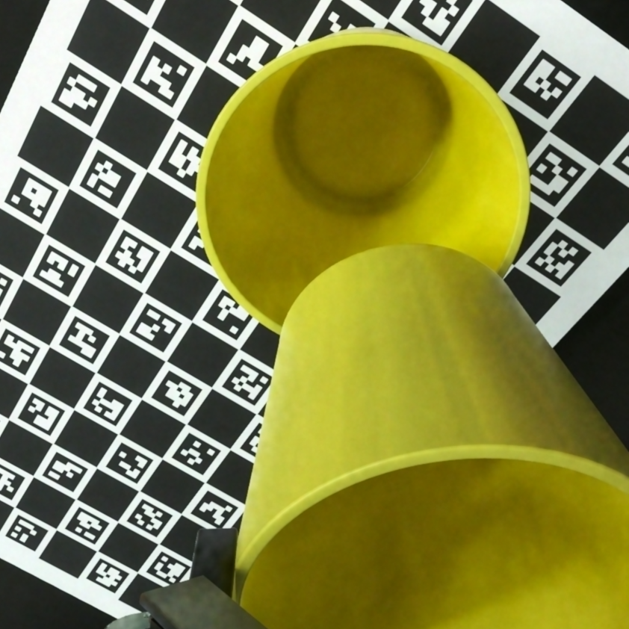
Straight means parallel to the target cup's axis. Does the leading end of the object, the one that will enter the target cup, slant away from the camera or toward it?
toward

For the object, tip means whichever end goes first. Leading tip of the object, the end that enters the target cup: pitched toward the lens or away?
Toward the lens

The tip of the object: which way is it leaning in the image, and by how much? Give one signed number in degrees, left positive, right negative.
5°

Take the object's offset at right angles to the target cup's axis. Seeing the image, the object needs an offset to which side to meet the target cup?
The left

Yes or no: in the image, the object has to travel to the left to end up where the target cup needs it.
Yes

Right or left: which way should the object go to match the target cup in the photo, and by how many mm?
Left, 9 mm

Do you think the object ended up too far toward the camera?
No
